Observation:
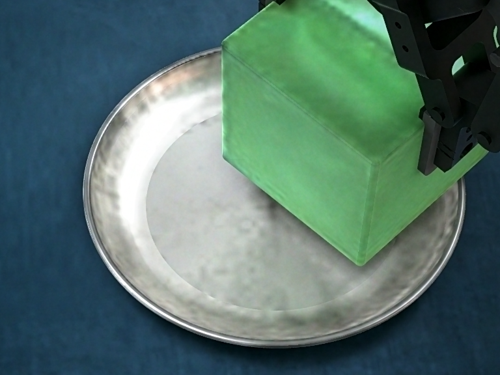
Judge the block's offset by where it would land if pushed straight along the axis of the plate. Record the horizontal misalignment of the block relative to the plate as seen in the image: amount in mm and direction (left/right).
28.5 mm right
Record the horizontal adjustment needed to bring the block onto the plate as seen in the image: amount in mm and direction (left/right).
28.5 mm left
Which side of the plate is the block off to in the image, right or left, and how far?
Right, 28.5 mm
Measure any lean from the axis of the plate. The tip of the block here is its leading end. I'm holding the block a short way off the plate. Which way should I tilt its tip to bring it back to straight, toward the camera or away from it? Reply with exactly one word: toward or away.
toward
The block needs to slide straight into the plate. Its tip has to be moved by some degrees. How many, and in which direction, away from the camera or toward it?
8 degrees, toward the camera.
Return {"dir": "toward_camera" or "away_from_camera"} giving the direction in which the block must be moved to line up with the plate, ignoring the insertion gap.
{"dir": "toward_camera"}
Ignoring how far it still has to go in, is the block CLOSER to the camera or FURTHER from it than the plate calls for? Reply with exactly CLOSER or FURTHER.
FURTHER
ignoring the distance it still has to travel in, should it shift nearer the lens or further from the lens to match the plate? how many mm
nearer the lens, 9.6 mm
